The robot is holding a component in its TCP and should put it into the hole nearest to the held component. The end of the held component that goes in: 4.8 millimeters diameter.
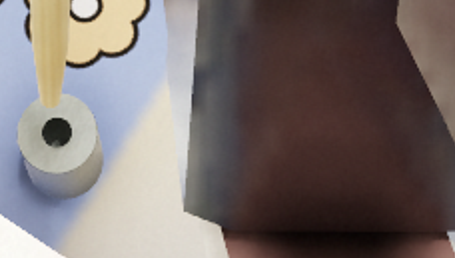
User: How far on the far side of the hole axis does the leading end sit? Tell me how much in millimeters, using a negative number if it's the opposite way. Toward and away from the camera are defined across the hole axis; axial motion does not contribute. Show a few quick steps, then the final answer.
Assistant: Leading end at (50, 100), hole at (56, 132)
Gap along the axis ≈ 14.7 mm
Pushed straight in, it lands at (58, 128)
Its miss has a component of 3.0 px farther from the camera
Scale that way ≈ 5.42 px/mm
Offset = 3.0 / 5.42 = 0.6 mm
Answer: 0.6
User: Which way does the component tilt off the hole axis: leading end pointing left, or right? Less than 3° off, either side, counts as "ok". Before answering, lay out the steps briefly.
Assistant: Leading end at (50, 100)
20 mm back along its center line: (50, 46)
If it were straight, that would be at (37, 56)
The difference has a component of 15.0 px right
At about 6.25 px/mm, that's 15.0 / 6.25 = 2.4 mm
Its top leans asin(2.4 / 20) = 7° that way, so its leading end points left
Answer: Left
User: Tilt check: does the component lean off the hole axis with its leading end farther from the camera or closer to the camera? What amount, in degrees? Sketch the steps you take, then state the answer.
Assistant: Leading end at (50, 100)
20 mm back along its center line: (50, 46)
If it were straight, that would be at (37, 56)
The difference has a component of 6.4 px farther from the camera
At about 5.94 px/mm, that's 6.4 / 5.94 = 1.1 mm
Its top leans asin(1.1 / 20) = 3° that way, so its leading end points closer to the camera
Answer: Closer, 3°
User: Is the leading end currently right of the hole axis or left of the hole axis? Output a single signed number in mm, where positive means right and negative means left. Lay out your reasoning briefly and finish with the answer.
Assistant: Leading end at (50, 100), hole at (56, 132)
Gap along the axis ≈ 14.7 mm
Pushed straight in, it lands at (58, 128)
Its miss has a component of 2.3 px right
Scale that way ≈ 5.48 px/mm
Offset = 2.3 / 5.48 = 0.4 mm
Answer: 0.4
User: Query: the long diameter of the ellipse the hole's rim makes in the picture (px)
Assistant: 31 px
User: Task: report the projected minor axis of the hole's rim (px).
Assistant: 30 px
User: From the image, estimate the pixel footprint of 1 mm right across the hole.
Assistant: 5.5
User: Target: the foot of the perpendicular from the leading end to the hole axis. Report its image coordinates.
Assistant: (48, 104)
